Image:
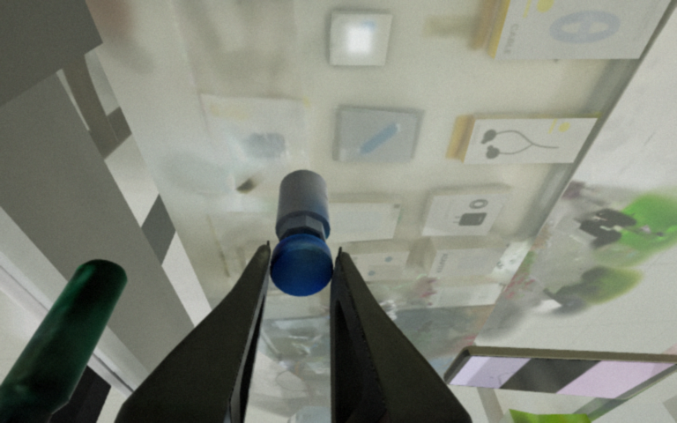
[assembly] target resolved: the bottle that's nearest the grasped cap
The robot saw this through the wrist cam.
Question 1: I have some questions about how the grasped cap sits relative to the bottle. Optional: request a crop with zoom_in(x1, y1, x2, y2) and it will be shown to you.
zoom_in(230, 190, 340, 300)
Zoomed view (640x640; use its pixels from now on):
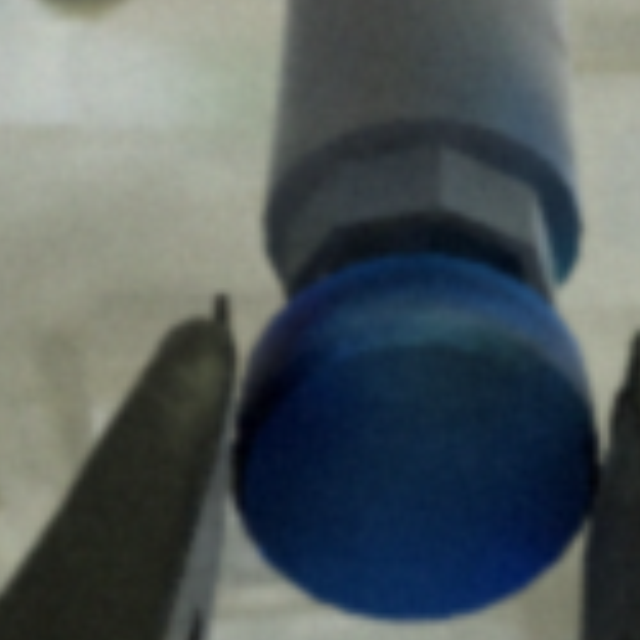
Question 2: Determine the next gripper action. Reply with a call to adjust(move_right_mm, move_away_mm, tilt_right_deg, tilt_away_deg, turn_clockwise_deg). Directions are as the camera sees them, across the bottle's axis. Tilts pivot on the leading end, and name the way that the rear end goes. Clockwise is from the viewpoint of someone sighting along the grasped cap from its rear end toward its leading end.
adjust(0.3, -3.2, -1, 15, 0)
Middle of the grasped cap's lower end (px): (416, 405)
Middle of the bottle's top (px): (422, 305)
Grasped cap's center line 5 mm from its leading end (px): (417, 446)
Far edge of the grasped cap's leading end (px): (414, 545)
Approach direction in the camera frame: [-0.07, -0.67, 0.74]
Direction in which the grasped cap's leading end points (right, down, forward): [-0.11, -0.45, 0.88]
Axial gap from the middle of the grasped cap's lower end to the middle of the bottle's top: 7.0 mm
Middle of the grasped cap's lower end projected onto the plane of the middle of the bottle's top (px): (417, 334)
